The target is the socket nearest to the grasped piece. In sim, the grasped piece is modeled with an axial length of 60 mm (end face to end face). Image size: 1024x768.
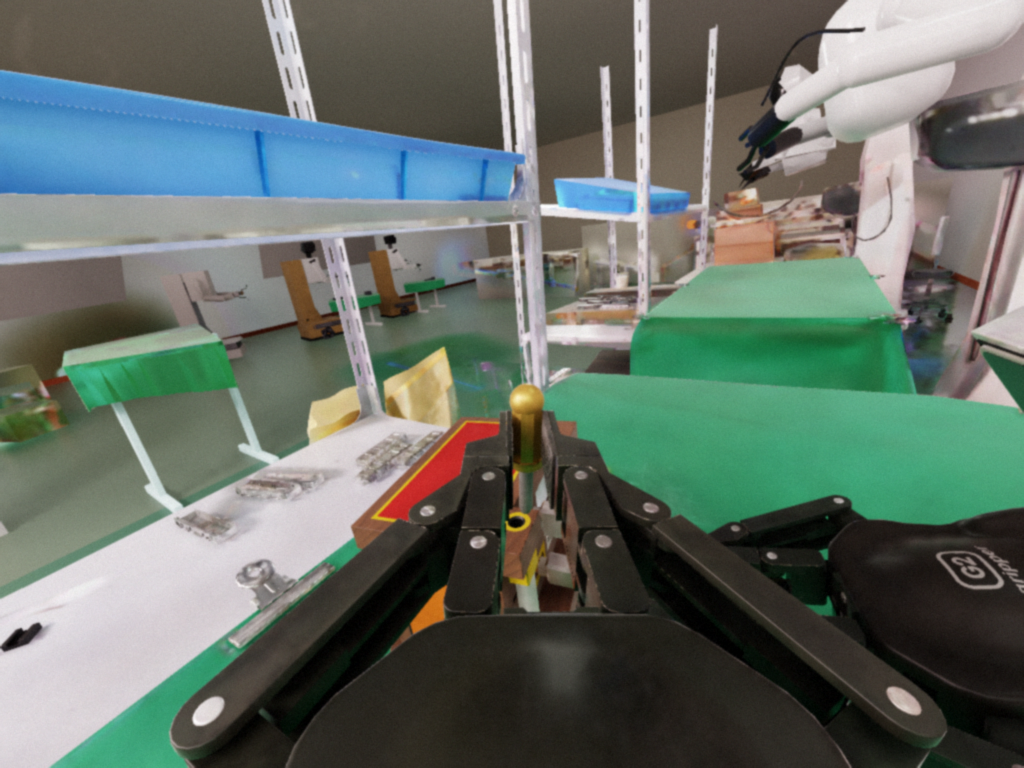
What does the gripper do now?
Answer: Tilt the grasped piece's rear end 7° to the left, pivoting on its lower end. Shift the grasped piece 4.7 mm to the left and 3.6 mm further from the camera. Then push it straight in.
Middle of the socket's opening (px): (516, 521)
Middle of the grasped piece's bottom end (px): (525, 511)
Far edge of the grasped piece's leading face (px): (525, 508)
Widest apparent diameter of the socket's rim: 16 px
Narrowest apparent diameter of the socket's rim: 10 px
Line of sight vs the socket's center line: 51°
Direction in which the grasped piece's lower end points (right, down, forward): [0.00, 0.94, 0.33]
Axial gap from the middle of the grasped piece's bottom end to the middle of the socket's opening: 7.6 mm
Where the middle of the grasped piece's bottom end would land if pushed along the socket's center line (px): (527, 525)
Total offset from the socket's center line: 6.0 mm
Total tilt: 7°
